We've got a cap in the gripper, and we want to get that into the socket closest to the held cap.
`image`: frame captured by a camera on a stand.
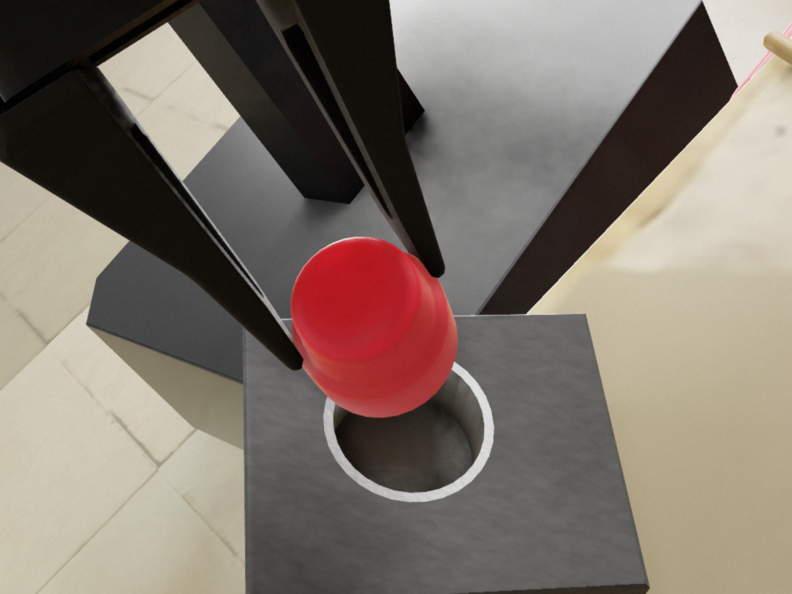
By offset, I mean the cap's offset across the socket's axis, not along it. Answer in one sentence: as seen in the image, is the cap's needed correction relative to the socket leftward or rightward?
Its needed correction is rightward.
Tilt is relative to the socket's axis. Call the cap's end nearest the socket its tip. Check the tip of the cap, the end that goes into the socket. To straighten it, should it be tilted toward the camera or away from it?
Toward the camera
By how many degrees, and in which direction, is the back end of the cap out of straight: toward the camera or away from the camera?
17.3°, toward the camera
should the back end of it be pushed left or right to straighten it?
right
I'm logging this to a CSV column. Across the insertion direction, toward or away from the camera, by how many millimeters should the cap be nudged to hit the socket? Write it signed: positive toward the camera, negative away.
8.0
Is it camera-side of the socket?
No.
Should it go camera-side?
Yes.
